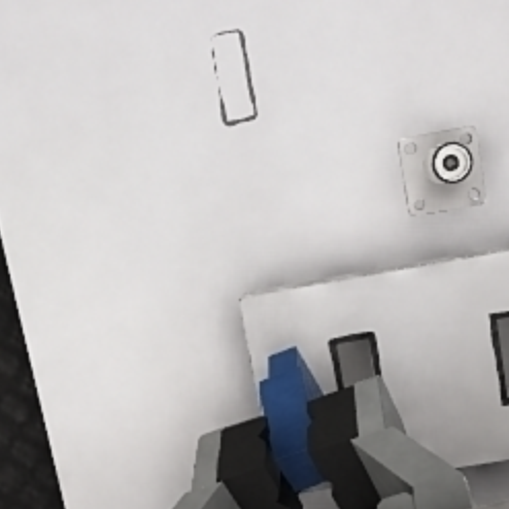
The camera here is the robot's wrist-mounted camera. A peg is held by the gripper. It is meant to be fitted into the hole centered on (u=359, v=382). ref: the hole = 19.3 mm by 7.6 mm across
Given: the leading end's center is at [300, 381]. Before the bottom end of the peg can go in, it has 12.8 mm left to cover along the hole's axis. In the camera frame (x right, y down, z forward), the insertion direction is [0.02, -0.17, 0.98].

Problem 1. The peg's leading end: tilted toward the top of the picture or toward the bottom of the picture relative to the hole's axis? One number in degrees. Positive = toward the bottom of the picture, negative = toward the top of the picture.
-27
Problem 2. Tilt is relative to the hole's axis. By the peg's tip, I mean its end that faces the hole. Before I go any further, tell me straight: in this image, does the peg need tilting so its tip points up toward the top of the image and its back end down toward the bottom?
No
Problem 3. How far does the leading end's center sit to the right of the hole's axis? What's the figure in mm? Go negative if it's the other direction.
-13
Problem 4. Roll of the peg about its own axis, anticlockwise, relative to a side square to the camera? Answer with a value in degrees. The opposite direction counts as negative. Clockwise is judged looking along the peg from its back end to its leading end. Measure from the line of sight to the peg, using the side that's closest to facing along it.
22
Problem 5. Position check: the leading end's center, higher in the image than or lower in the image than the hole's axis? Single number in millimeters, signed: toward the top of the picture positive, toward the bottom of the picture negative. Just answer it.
3
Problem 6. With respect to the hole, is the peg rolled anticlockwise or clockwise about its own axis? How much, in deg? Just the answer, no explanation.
15° anticlockwise
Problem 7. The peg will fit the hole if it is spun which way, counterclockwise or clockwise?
clockwise
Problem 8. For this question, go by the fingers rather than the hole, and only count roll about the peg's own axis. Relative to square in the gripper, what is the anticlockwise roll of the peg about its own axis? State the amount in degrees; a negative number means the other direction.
1
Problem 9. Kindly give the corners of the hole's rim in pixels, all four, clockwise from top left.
[336, 343], [369, 338], [382, 420], [349, 425]
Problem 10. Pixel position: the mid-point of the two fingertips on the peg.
[304, 425]
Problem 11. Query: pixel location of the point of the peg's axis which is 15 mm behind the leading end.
[303, 431]
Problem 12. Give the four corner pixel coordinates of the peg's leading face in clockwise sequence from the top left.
[268, 356], [295, 345], [330, 405], [304, 415]
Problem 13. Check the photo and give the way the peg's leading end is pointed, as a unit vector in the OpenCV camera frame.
[-0.03, -0.60, 0.80]
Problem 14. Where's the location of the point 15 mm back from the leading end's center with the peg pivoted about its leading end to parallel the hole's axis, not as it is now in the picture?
[299, 399]
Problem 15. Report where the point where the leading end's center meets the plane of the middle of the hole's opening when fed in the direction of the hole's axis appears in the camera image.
[300, 368]
